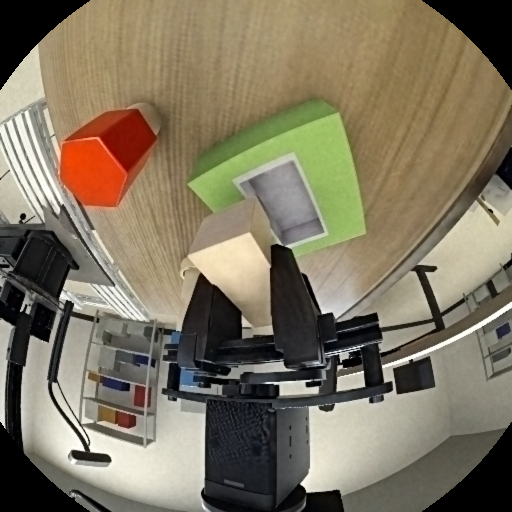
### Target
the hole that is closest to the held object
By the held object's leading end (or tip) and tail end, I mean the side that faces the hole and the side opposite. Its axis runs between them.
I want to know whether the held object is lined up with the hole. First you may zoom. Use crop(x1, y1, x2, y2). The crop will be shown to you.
crop(50, 40, 350, 340)
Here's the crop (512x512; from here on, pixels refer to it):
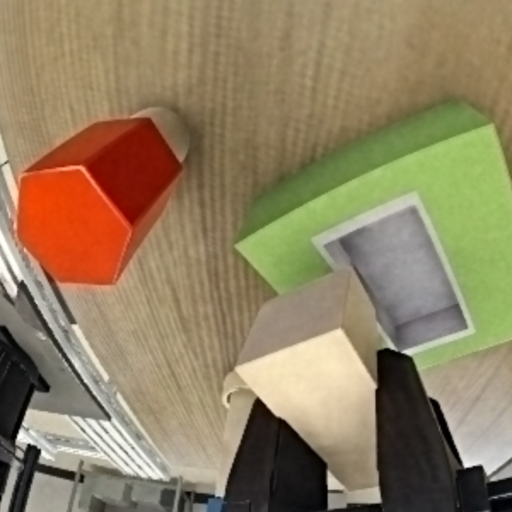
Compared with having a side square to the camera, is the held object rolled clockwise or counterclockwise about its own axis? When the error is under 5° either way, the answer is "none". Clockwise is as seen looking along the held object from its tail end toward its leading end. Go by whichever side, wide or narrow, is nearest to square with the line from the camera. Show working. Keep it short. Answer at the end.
Across its leading end, its midline runs from (314, 373) to (396, 348)
Square to the camera, that would run from (308, 356) to (398, 366)
So it's rolled about 31° counterclockwise
Final answer: counterclockwise
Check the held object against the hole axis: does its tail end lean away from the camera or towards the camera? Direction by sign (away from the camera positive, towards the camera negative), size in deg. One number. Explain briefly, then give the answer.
Leading end at (353, 361)
20 mm back along its center line: (348, 408)
If it were straight, that would be at (355, 415)
The difference has a component of 7.0 px towards the camera
At about 1.75 px/mm, that's 7.0 / 1.75 = 4.0 mm
Its tail end leans asin(4.0 / 20) = 12° that way, so its leading end points away from the camera
Final answer: -12
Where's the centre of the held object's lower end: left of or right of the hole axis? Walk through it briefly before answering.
Leading end at (353, 361), hole at (406, 290)
Gap along the axis ≈ 35.2 mm
Pushed straight in, it lands at (351, 290)
Its miss has a component of 54.5 px left
Scale that way ≈ 2.56 px/mm
Offset = 54.5 / 2.56 = 21.3 mm
Final answer: left
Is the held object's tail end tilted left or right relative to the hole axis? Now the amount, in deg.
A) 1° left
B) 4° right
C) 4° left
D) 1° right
C
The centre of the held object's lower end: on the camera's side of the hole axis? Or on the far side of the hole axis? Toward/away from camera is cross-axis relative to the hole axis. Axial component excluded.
camera's side
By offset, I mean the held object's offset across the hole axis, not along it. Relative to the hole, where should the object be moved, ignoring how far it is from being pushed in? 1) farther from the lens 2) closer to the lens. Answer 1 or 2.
1
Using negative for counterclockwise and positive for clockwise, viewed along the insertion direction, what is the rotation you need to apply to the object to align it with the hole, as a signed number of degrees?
-2°
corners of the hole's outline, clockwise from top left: (322, 245), (414, 204), (469, 328), (398, 352)
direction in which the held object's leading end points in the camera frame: [0.08, -0.67, 0.73]
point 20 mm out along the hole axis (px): (413, 327)
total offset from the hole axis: 21.6 mm
